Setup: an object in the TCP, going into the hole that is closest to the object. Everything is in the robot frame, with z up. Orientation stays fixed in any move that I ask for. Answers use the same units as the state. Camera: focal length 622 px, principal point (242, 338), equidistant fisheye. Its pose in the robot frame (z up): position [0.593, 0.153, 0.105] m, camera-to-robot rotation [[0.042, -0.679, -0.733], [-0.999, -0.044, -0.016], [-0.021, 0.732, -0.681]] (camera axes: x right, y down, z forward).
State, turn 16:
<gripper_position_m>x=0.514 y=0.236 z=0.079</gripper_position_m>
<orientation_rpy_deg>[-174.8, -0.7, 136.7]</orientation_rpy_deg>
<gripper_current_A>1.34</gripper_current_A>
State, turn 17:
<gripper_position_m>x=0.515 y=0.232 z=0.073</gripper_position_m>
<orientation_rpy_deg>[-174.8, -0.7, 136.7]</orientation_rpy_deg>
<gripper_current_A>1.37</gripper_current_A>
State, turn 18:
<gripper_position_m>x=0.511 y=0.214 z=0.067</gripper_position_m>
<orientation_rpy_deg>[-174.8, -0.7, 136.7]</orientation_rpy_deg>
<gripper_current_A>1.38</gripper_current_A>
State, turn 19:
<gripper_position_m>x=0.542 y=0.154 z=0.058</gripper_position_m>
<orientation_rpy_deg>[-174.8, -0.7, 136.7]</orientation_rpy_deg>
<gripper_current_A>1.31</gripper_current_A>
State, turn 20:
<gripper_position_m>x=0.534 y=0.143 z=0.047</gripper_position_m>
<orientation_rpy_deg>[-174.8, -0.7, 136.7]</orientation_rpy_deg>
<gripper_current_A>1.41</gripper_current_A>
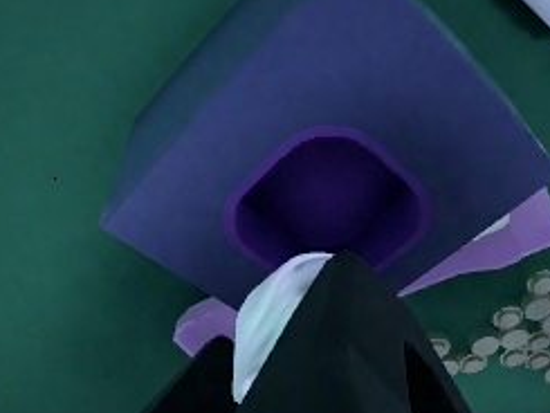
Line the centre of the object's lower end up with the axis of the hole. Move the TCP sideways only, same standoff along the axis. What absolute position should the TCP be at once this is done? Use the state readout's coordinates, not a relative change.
x=0.544 y=0.142 z=0.047
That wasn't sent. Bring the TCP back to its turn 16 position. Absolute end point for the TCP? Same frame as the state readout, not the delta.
x=0.514 y=0.236 z=0.079
